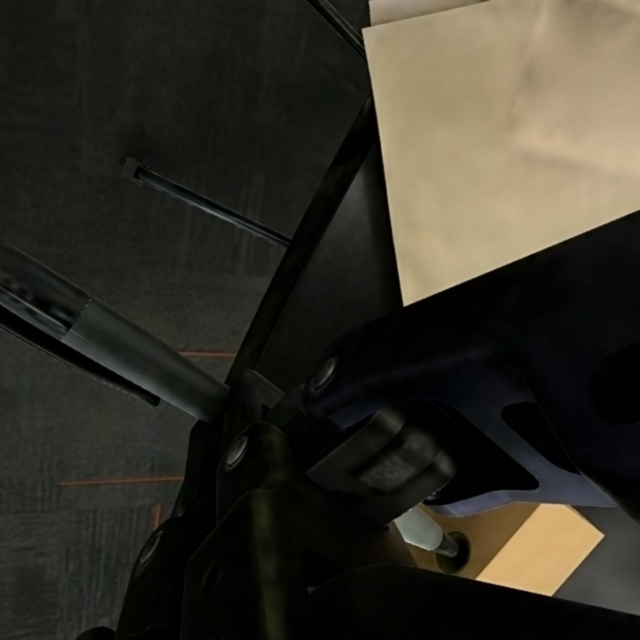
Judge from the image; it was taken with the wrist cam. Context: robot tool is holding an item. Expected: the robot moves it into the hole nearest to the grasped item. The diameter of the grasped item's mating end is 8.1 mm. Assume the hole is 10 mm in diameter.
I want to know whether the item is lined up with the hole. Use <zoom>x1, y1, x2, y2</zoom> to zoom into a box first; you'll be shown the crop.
<zoom>370, 480, 480, 590</zoom>
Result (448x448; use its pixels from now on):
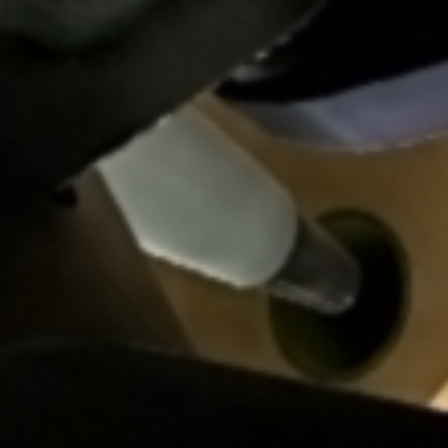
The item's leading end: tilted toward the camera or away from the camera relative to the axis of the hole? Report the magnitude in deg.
Toward, 6°
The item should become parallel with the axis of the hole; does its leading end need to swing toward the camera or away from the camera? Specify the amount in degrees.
Away, 6°
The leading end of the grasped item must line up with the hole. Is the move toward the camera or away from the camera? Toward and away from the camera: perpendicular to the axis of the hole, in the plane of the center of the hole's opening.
Away
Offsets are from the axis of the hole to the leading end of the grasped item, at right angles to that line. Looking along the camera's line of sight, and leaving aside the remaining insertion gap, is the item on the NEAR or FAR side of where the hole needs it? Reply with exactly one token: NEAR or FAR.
NEAR
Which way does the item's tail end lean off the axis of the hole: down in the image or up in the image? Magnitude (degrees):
Up, 2°
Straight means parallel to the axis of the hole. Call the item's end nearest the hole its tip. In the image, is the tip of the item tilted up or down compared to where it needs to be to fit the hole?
down
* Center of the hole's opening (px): [338, 294]
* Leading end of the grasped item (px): [338, 284]
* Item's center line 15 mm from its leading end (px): [188, 192]
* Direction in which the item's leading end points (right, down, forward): [0.73, 0.56, 0.39]
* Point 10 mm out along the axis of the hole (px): [249, 245]
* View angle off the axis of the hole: 38°
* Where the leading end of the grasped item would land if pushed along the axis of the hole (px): [360, 297]
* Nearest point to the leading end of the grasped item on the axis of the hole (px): [316, 282]
